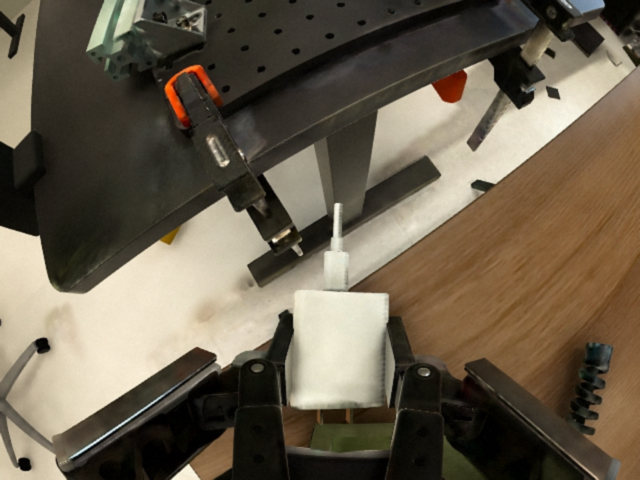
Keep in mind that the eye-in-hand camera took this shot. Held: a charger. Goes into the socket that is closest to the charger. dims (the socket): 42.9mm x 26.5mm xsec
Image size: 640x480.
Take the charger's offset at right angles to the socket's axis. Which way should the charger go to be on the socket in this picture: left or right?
right

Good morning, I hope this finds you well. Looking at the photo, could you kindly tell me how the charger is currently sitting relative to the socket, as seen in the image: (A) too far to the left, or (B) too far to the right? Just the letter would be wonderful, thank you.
A

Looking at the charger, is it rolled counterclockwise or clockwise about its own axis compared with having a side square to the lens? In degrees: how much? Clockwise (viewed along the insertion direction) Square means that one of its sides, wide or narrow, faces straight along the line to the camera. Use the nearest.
counterclockwise, 15 degrees

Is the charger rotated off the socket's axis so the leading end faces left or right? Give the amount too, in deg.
left, 1 degree

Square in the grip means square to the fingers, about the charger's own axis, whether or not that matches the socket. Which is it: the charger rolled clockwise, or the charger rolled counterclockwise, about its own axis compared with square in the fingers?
counterclockwise

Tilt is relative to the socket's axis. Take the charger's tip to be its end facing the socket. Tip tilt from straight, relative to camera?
4° toward the camera.

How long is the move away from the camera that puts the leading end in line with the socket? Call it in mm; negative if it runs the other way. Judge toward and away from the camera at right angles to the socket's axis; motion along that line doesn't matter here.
5

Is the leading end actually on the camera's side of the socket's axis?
yes

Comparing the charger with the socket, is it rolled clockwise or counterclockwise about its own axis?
counterclockwise

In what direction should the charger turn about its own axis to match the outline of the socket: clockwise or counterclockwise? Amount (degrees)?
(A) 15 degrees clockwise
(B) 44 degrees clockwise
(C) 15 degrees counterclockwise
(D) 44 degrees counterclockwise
A

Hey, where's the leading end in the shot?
(334, 422)

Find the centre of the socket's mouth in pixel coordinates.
(377, 447)

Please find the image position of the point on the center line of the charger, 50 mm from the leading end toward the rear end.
(338, 308)

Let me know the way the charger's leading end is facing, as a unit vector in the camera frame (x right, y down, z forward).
[-0.03, 0.96, -0.26]

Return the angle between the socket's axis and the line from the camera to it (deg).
65 degrees

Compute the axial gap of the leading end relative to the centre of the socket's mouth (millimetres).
14 mm

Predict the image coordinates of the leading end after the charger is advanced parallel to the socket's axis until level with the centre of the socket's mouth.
(334, 451)

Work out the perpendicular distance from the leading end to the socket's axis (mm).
19 mm

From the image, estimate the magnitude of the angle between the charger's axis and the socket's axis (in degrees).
4 degrees
